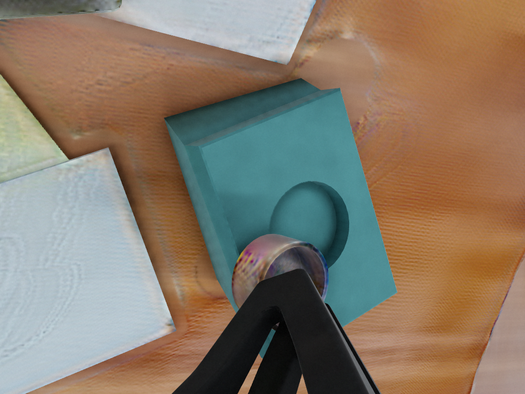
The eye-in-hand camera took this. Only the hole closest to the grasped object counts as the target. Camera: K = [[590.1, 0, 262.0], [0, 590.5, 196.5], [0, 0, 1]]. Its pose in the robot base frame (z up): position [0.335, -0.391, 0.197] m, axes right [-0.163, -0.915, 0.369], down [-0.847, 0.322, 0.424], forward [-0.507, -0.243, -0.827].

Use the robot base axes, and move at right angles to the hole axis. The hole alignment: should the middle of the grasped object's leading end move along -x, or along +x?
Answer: +x
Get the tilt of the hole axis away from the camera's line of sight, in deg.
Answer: 35
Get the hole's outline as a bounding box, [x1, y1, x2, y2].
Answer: [268, 181, 349, 276]
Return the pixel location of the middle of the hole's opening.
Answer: [310, 229]
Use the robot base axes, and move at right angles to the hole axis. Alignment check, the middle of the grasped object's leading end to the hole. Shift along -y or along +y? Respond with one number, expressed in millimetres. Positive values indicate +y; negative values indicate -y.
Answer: -23
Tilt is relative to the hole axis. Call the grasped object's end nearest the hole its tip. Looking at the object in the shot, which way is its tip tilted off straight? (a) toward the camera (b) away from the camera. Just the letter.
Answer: a
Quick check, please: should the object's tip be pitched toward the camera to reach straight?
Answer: No
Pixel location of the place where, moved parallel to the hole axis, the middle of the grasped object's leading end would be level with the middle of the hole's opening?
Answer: [254, 271]
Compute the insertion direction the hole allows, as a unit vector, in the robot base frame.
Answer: [-0.29, 0.20, -0.94]
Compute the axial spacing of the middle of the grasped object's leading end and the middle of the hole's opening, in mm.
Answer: 9
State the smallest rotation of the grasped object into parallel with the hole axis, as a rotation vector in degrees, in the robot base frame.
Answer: [-6, 5, 3]
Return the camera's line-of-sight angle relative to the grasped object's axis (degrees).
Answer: 40
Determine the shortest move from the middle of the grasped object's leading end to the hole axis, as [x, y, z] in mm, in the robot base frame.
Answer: [3.3, -23.4, -6.1]
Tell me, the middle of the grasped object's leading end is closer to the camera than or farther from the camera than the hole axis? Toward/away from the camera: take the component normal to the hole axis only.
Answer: Closer
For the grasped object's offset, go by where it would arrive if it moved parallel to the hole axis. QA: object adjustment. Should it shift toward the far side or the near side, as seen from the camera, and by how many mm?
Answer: Far side, 16 mm
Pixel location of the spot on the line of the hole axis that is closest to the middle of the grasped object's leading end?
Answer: [326, 232]
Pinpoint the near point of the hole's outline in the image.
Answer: [271, 215]
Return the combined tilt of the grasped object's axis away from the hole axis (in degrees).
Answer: 8
